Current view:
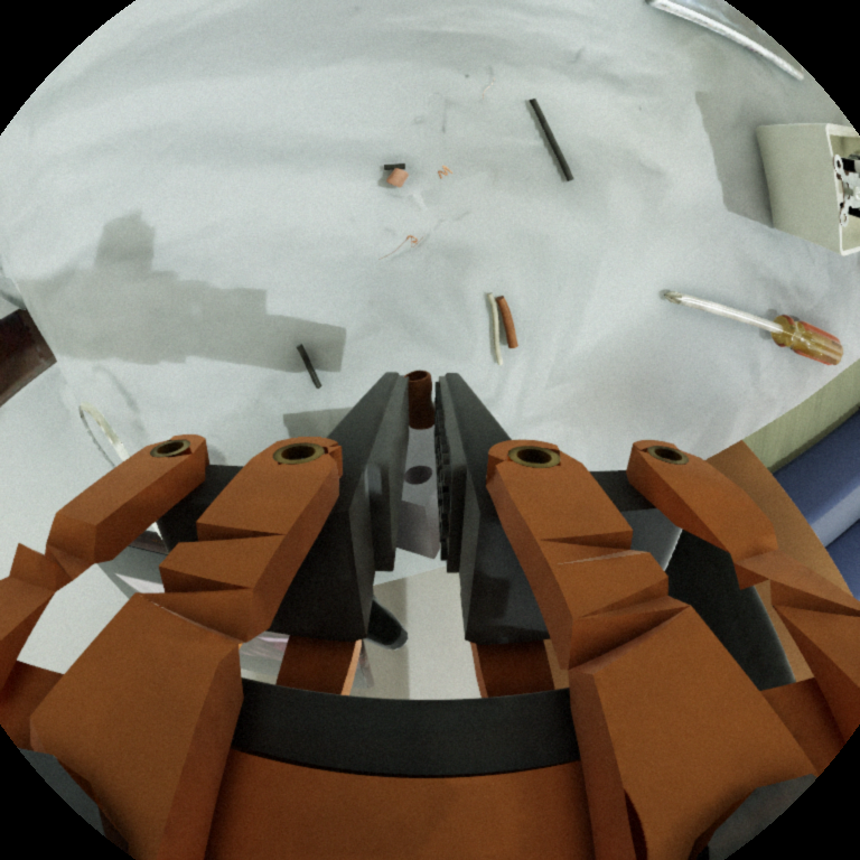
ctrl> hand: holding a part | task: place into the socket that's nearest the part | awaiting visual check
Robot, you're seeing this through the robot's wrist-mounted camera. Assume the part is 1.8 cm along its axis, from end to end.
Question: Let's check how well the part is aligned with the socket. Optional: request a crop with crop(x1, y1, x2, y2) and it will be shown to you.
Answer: crop(360, 320, 560, 520)
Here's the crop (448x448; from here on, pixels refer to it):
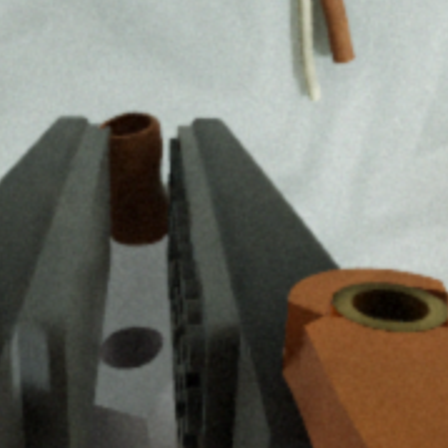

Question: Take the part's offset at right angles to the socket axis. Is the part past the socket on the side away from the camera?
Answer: No

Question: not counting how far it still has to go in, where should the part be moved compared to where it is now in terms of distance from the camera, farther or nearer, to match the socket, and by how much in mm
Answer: farther, 4.5 mm

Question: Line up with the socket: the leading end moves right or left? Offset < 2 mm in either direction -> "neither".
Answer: left

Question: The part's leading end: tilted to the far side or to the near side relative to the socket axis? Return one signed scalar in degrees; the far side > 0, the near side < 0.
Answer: 1

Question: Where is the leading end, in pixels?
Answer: [142, 233]

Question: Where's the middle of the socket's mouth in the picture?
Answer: [131, 347]

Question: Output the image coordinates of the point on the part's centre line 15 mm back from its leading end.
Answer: [130, 141]

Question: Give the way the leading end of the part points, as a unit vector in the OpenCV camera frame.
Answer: [0.09, 0.81, 0.58]

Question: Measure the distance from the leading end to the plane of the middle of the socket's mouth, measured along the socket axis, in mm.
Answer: 24.9 mm

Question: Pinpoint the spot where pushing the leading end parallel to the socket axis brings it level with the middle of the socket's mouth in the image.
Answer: [161, 361]
